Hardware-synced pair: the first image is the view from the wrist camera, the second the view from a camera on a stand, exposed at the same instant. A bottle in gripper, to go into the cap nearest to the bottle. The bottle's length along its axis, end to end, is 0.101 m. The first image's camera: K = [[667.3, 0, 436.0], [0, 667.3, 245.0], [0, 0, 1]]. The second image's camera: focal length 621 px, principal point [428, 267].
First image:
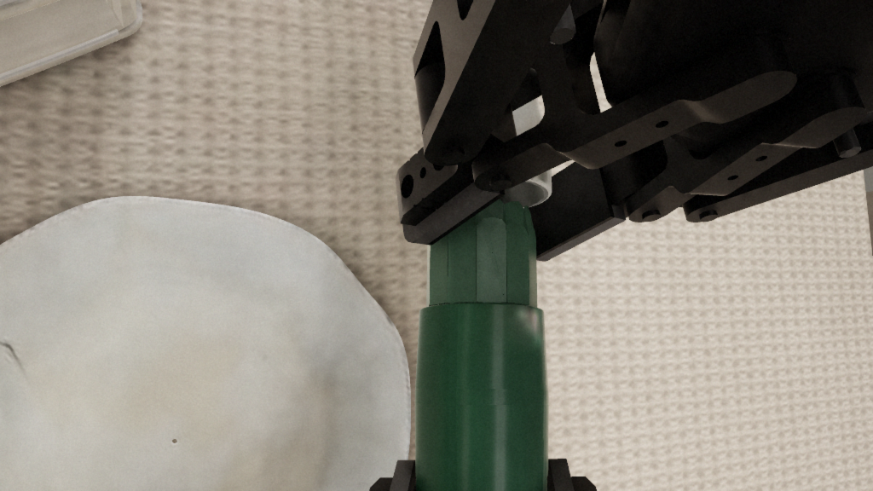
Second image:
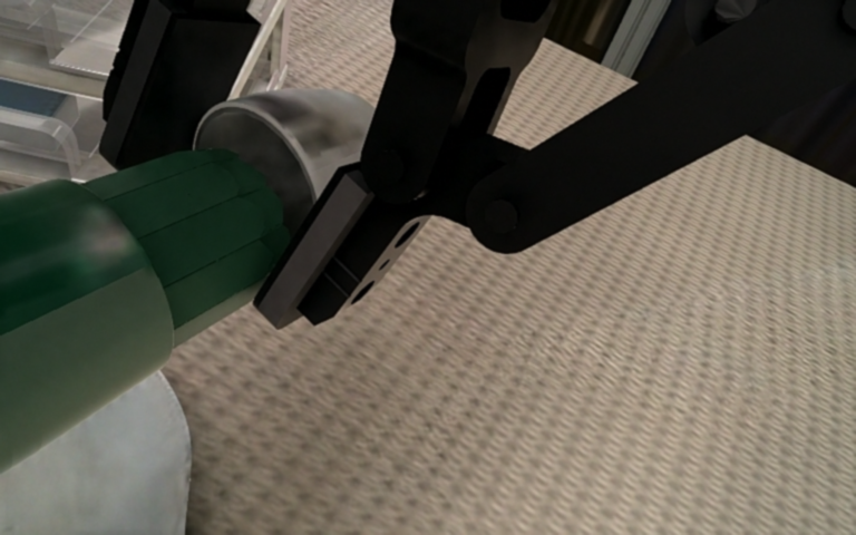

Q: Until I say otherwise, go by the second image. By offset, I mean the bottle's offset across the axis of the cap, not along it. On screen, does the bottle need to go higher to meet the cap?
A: Yes
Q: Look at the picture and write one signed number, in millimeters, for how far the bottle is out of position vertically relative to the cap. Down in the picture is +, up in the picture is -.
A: +3 mm
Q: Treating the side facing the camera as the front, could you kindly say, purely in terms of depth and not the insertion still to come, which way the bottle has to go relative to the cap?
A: Toward the front
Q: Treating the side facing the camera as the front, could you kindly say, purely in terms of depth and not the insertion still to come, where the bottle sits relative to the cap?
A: Behind it
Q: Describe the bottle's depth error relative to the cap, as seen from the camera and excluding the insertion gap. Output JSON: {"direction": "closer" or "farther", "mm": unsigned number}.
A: {"direction": "farther", "mm": 3}
